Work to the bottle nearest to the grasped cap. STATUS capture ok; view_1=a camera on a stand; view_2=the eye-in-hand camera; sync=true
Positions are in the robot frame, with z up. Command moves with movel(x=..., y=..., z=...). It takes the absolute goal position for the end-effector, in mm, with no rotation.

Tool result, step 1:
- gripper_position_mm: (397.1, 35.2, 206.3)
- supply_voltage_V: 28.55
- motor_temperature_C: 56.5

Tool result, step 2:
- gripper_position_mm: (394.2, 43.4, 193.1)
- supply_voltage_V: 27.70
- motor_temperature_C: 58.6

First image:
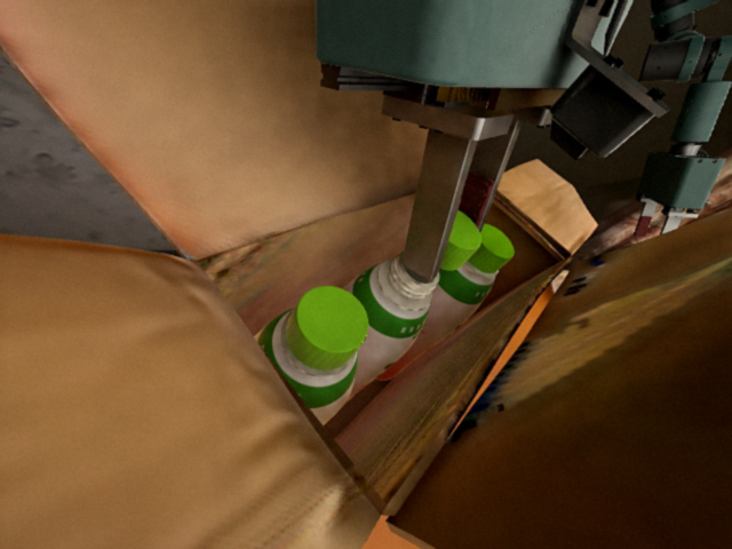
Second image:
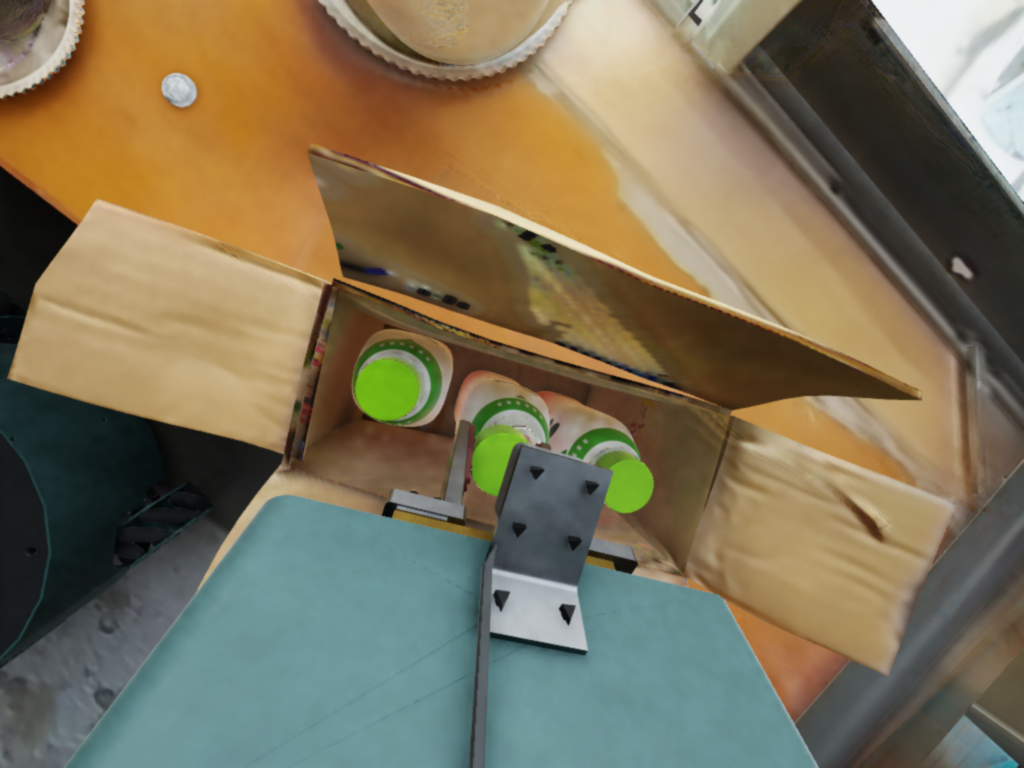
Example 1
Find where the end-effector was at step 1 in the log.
(397.1, 35.2, 206.3)
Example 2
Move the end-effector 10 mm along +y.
movel(x=394.2, y=53.4, z=193.1)
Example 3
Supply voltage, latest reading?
27.70 V
